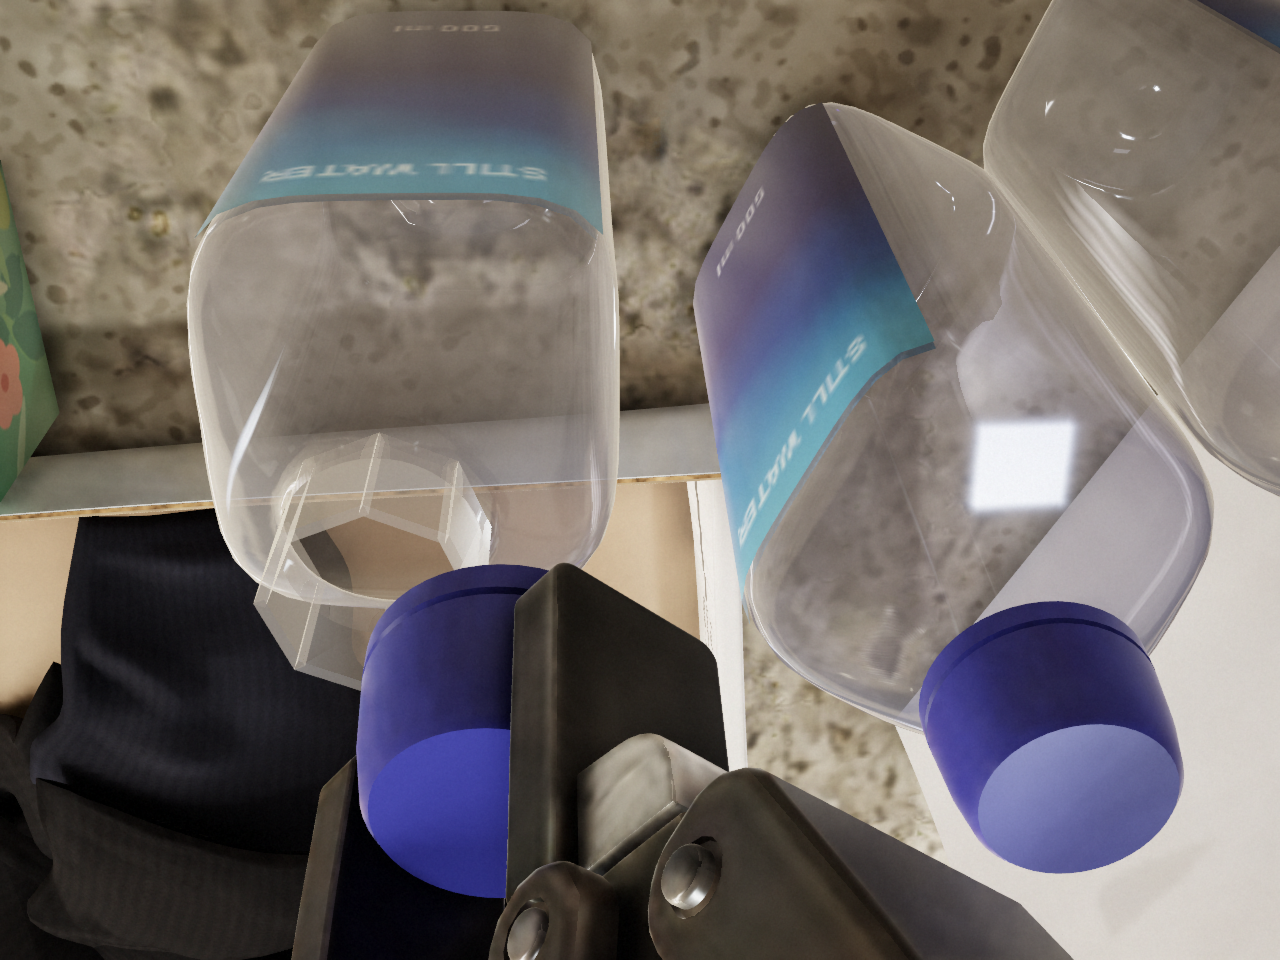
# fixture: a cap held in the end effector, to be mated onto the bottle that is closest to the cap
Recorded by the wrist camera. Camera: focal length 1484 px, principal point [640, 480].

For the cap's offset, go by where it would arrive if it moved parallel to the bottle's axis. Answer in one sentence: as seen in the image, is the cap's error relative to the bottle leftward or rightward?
Its error is rightward.

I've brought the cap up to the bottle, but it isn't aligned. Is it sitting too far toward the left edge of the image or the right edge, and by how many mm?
The right edge, 16 mm

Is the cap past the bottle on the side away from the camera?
Yes

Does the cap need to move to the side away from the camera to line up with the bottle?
No

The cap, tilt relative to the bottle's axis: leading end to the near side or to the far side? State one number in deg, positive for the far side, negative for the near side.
-7

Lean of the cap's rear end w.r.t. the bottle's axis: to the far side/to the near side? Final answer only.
far side

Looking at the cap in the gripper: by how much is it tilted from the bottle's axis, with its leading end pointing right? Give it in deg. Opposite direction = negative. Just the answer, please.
1
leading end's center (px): [508, 668]
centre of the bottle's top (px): [370, 603]
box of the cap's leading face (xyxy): [366, 558, 649, 766]
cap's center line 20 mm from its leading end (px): [494, 806]
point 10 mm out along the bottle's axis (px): [359, 655]
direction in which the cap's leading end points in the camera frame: [0.00, -0.59, 0.81]
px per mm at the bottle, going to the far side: 7.2
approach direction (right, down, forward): [-0.04, -0.49, 0.87]
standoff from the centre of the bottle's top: 8 mm
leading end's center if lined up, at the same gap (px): [361, 646]
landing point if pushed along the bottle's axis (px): [511, 625]
